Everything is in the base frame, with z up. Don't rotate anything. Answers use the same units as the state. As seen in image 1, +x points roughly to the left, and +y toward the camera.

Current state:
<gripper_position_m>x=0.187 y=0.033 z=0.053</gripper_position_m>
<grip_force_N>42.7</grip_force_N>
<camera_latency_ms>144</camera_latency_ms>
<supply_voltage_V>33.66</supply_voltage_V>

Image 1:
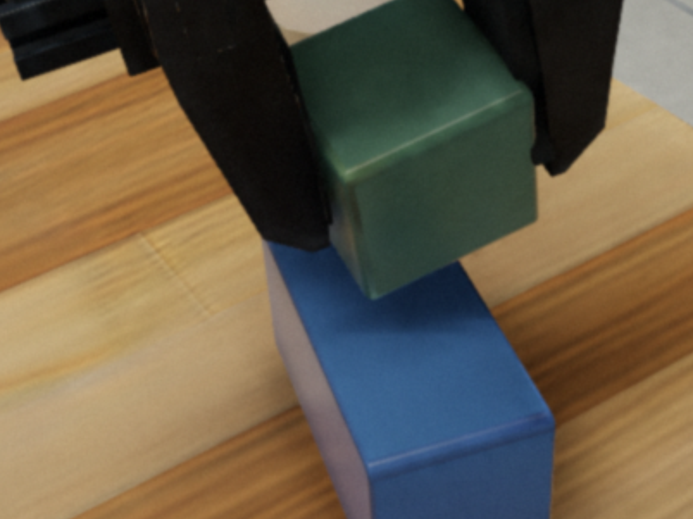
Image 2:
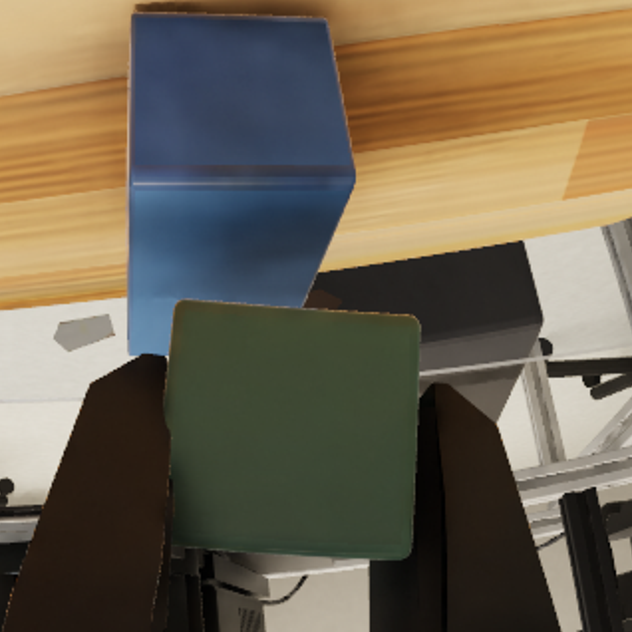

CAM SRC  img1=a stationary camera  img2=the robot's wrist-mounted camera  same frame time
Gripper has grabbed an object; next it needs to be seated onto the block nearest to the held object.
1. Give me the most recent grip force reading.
42.7 N
